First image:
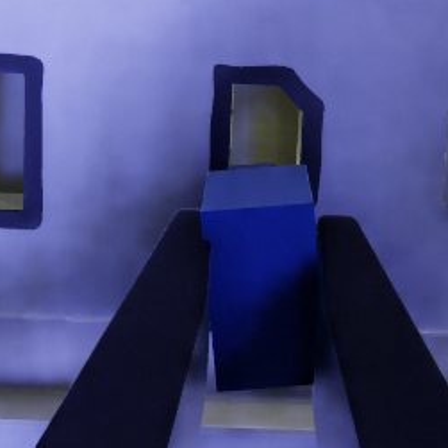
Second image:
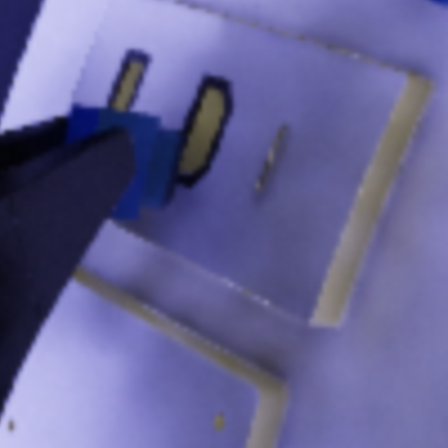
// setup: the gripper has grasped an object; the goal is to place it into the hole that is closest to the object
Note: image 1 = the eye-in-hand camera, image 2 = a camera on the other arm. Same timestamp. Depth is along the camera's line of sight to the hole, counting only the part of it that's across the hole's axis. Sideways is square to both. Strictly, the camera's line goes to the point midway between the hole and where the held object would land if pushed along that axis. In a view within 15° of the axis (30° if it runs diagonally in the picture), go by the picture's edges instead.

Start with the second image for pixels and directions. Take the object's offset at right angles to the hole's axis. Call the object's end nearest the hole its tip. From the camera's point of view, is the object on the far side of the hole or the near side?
The far side
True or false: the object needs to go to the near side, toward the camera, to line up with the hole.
True
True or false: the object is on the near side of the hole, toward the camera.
False
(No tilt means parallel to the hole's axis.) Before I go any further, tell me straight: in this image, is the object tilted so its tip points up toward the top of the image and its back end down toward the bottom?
Yes
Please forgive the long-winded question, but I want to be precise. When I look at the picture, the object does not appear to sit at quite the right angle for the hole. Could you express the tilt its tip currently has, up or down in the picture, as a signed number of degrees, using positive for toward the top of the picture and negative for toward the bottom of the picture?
+4°
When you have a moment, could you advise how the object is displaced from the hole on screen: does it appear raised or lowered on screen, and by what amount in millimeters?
Lowered, 9 mm
